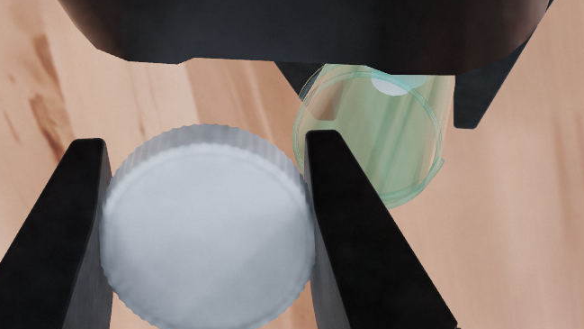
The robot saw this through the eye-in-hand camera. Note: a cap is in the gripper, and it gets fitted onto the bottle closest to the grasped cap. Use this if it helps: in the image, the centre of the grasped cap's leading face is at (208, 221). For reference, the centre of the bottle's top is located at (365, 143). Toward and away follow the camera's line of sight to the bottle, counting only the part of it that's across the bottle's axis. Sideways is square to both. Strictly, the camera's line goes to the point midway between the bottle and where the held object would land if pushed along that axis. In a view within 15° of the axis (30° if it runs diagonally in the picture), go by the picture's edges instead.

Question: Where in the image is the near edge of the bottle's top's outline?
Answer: (398, 79)
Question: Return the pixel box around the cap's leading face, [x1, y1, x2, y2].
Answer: [102, 122, 314, 313]
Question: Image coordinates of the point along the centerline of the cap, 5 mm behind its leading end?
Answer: (207, 240)
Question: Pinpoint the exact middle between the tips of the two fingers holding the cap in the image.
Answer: (207, 161)
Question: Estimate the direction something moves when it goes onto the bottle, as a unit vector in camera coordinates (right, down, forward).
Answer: [0.27, -0.37, 0.89]
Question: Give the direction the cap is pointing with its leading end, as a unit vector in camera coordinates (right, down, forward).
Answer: [0.04, -0.40, 0.92]
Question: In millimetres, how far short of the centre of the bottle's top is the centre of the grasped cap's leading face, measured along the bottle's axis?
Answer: 37.9 mm
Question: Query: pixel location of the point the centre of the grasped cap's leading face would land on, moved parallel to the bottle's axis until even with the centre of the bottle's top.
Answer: (271, 119)
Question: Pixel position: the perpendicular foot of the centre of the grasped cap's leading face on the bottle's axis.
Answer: (324, 254)
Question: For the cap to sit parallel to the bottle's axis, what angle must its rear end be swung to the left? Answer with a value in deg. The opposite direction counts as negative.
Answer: 13
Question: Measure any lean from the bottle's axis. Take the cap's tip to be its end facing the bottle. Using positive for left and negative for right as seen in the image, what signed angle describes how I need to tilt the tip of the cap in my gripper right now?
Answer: -13°
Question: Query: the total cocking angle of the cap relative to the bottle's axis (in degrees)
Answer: 14 degrees
